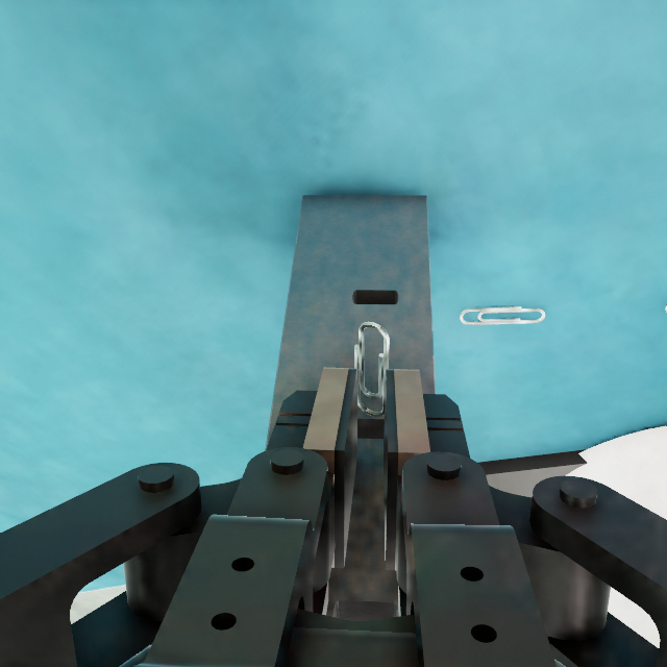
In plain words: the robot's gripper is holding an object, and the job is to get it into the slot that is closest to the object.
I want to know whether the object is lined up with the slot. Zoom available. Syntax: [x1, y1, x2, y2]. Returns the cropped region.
[280, 330, 450, 500]
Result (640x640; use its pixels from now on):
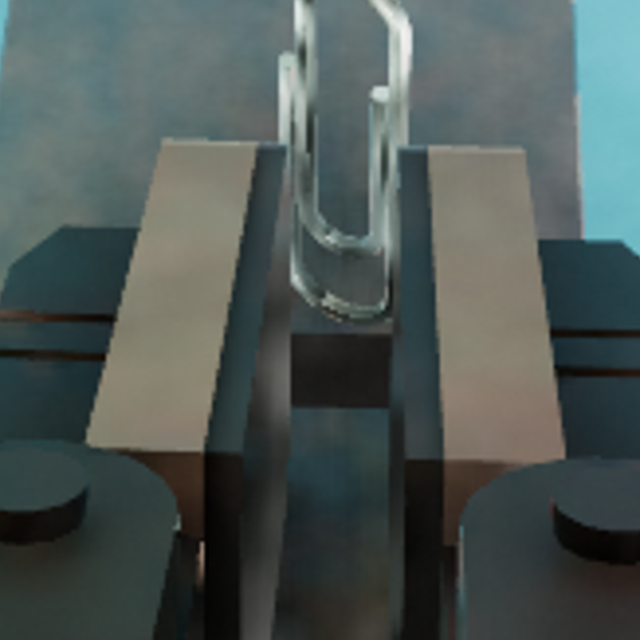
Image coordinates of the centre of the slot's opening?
(342, 370)
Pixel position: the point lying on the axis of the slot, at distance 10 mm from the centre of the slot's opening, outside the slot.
(341, 259)
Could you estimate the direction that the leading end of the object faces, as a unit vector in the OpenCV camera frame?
[0.03, 0.70, 0.72]
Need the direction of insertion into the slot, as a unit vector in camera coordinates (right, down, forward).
[0.04, 0.70, 0.71]
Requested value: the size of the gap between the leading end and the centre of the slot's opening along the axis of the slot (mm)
2.2 mm
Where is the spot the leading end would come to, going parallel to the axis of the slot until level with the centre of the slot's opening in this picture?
(343, 340)
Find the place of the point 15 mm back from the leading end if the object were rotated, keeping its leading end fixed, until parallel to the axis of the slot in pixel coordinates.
(341, 142)
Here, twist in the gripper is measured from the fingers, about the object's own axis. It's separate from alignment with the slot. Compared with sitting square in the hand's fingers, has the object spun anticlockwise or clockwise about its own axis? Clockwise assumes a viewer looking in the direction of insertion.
clockwise
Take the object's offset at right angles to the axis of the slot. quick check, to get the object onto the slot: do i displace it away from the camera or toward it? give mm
toward the camera, 2.2 mm
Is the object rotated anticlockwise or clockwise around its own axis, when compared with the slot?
clockwise
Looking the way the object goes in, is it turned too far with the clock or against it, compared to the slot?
With it
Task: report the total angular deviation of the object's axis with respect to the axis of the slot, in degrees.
0°
